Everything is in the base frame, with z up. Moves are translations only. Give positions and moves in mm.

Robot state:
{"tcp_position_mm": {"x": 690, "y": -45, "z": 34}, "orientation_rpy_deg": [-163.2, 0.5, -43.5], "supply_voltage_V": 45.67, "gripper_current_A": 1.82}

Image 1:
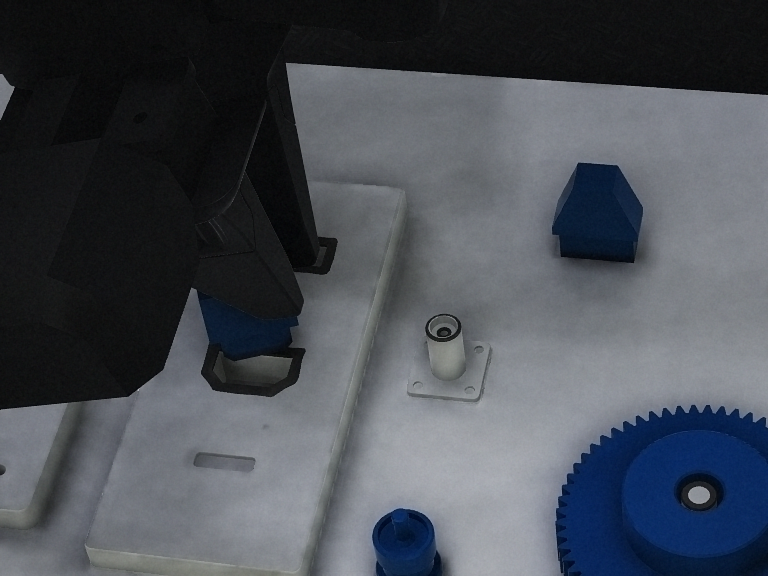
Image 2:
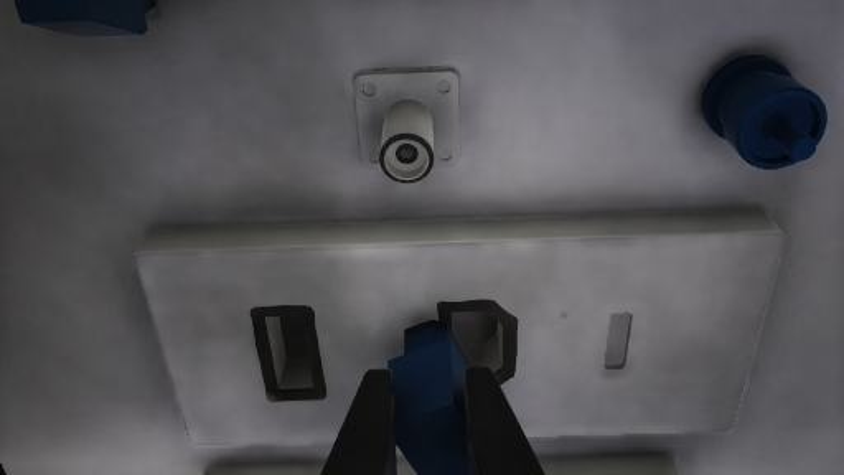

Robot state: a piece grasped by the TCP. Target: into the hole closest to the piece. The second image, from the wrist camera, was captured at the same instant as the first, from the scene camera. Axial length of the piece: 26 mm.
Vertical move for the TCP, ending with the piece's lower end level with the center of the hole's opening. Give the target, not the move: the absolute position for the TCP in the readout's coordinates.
{"x": 690, "y": -45, "z": 33}
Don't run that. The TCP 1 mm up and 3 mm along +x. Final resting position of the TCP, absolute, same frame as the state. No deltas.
{"x": 693, "y": -45, "z": 35}
